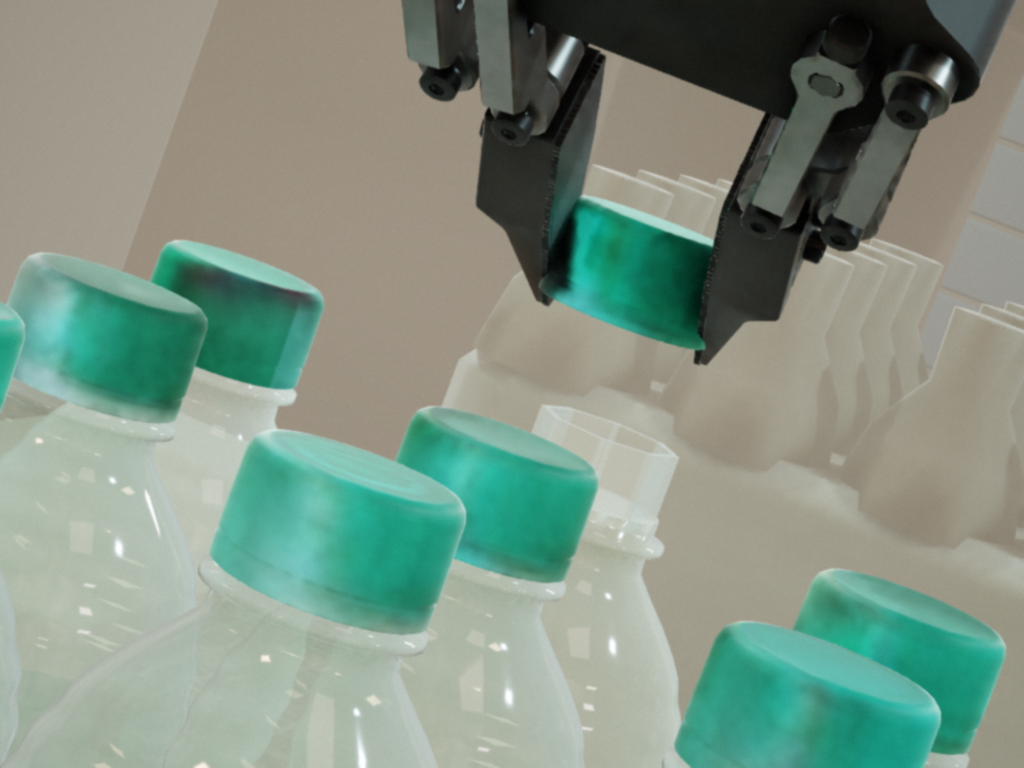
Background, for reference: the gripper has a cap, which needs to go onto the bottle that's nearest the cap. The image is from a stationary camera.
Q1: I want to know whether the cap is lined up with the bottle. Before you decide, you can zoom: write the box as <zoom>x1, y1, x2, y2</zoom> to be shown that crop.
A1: <zoom>450, 190, 800, 540</zoom>
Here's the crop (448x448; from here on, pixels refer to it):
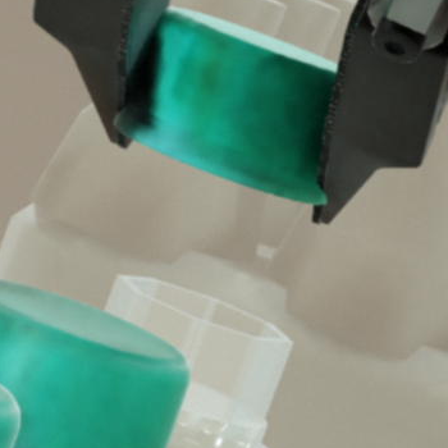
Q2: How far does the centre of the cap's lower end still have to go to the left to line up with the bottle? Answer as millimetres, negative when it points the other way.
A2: -5.0
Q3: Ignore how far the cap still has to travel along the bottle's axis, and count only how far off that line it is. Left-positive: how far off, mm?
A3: 5.0 mm
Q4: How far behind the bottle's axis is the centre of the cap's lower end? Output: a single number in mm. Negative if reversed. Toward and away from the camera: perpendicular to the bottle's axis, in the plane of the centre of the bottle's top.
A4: -2.3
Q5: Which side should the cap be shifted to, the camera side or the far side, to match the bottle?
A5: The far side, 2.3 mm.
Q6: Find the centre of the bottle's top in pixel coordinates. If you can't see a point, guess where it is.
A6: (205, 308)
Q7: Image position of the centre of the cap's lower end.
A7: (219, 165)
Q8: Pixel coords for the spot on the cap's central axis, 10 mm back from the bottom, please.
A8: (245, 95)
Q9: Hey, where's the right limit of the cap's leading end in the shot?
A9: (327, 205)
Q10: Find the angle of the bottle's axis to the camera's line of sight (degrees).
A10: 82
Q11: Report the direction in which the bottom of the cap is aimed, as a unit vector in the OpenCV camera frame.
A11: [-0.34, 0.93, 0.13]
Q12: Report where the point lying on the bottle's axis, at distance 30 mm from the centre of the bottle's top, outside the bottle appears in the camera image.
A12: (283, 101)
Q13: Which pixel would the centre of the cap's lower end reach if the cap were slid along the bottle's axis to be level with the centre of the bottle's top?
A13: (169, 297)
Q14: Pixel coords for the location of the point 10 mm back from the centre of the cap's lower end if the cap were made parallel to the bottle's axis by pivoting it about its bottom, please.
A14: (245, 95)
